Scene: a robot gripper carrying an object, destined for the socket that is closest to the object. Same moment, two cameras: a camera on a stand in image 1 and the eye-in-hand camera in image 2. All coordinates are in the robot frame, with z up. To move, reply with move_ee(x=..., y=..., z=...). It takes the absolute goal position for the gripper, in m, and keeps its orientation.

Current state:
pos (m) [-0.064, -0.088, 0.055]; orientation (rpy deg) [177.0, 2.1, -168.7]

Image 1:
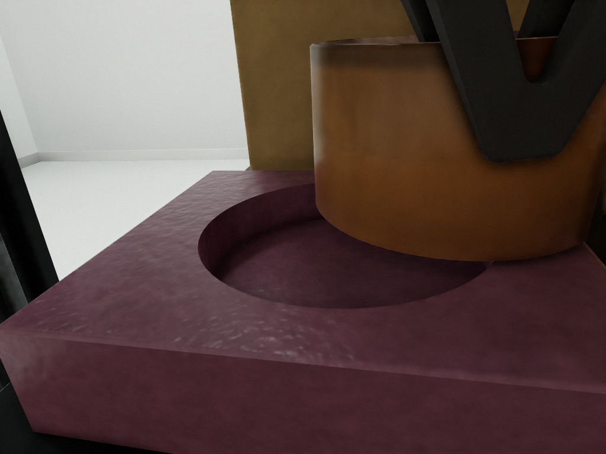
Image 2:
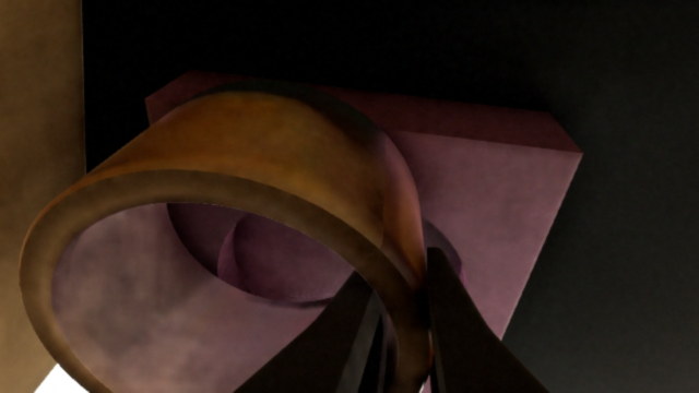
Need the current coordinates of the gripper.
[-0.064, -0.088, 0.055]
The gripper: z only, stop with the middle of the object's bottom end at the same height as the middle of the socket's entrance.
move_ee(x=-0.064, y=-0.088, z=0.054)
